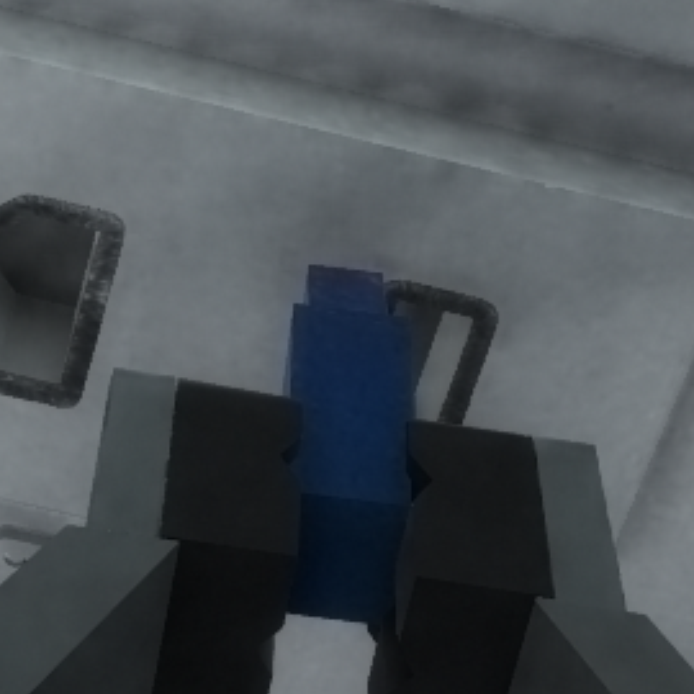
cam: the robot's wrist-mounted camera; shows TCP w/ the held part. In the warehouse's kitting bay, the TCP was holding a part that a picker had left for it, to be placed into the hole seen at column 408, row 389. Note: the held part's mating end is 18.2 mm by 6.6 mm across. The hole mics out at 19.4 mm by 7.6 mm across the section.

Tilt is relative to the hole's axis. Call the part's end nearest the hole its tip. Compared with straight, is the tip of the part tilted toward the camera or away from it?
The tip is tilted 10.5° away from the camera.
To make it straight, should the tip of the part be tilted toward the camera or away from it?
The tip should be tilted 10.5° toward the camera.
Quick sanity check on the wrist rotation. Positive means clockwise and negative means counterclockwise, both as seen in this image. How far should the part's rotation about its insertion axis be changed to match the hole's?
6.9°
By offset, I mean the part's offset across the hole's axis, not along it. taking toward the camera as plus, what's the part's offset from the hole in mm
+13.4 mm
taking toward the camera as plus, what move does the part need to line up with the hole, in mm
-13.4 mm
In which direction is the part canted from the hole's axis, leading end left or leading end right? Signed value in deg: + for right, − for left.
-2.2
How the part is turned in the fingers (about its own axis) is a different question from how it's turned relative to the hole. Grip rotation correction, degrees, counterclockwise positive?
-2.4°
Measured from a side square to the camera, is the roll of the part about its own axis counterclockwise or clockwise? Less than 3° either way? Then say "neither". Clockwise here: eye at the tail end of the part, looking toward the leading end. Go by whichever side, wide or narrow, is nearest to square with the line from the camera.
Clockwise
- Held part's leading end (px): [332, 363]
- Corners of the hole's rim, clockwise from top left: [396, 300], [474, 318], [419, 475], [344, 458]
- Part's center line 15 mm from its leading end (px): [336, 465]
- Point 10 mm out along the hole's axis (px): [411, 468]
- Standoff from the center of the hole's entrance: 12.0 mm
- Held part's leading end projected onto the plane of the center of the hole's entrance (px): [333, 273]
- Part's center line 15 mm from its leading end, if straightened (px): [330, 495]
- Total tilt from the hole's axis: 10.8°
